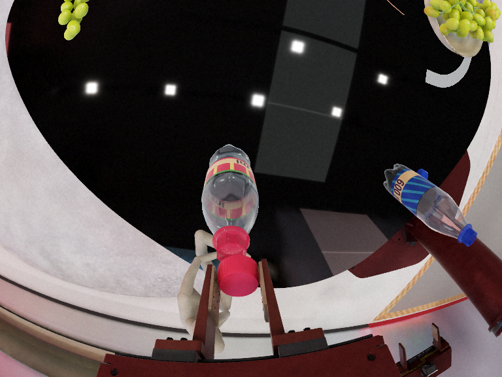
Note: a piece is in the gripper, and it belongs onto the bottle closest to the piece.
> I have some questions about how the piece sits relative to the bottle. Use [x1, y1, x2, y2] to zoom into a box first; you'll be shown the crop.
[180, 210, 280, 310]
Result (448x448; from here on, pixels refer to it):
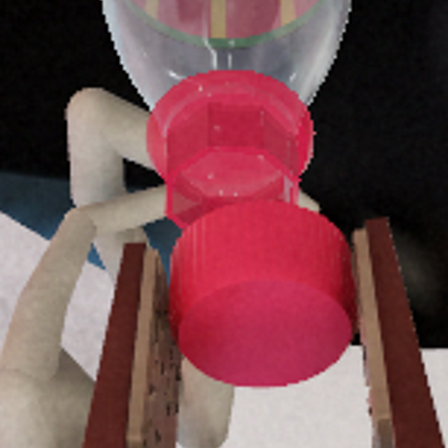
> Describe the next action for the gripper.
Shift the piece 4 mm to the left and 3 mm toward the viewer. Then slide it straight on.
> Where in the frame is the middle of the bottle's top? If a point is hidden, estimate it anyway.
(231, 198)
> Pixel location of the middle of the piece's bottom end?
(261, 265)
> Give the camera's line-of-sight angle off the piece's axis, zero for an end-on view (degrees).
46°
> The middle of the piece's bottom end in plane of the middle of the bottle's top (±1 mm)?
No
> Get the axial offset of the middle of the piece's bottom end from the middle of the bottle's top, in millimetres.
14 mm
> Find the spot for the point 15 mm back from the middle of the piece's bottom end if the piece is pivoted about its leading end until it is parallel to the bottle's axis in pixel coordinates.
(265, 331)
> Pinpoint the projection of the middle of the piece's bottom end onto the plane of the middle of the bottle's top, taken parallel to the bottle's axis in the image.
(257, 210)
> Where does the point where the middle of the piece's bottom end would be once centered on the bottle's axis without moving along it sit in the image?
(233, 253)
